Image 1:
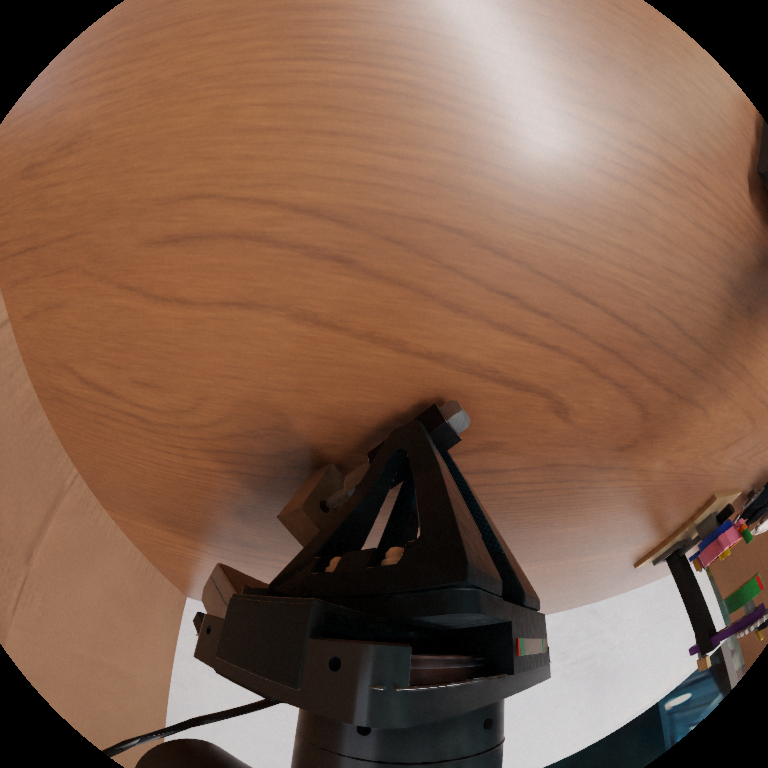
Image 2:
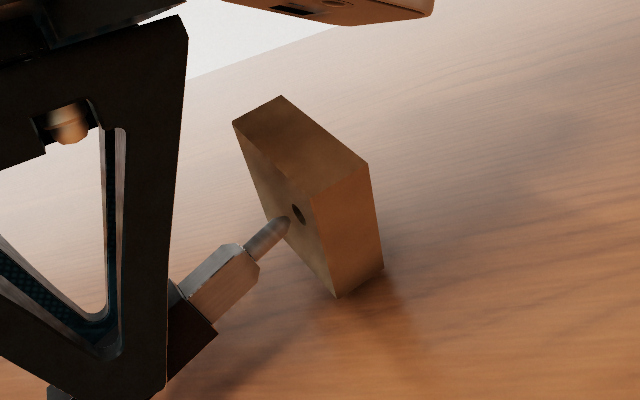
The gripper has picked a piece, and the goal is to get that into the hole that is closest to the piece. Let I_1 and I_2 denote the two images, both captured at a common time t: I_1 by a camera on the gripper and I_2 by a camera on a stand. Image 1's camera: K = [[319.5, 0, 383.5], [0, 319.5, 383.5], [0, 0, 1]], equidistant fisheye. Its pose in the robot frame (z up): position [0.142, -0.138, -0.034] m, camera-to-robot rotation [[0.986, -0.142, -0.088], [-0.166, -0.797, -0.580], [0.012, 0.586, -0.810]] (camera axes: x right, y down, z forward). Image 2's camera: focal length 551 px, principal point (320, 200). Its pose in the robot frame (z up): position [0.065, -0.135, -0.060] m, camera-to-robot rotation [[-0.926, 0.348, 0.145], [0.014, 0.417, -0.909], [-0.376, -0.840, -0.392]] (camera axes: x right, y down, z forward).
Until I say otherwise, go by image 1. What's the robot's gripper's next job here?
Swing the piece's back end 9° toward the bottom of the picture and 7° nearer to the camera, pivoting on its leading end. Move the piece 1.5 mm further from the camera. Then push it straight in.
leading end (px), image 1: (327, 505)
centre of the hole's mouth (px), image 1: (324, 506)
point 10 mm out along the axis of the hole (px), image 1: (339, 500)
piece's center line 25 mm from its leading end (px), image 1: (366, 479)
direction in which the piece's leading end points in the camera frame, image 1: [-0.77, 0.61, 0.18]
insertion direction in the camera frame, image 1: [-0.80, 0.49, 0.34]
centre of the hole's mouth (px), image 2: (299, 215)
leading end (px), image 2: (288, 218)
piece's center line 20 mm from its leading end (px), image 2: (230, 271)
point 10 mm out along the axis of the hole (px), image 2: (266, 234)
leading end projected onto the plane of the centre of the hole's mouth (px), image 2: (298, 212)
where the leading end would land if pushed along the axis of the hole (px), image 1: (322, 507)
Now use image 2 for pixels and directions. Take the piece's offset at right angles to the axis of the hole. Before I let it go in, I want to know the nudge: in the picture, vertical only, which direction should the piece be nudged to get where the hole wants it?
Down
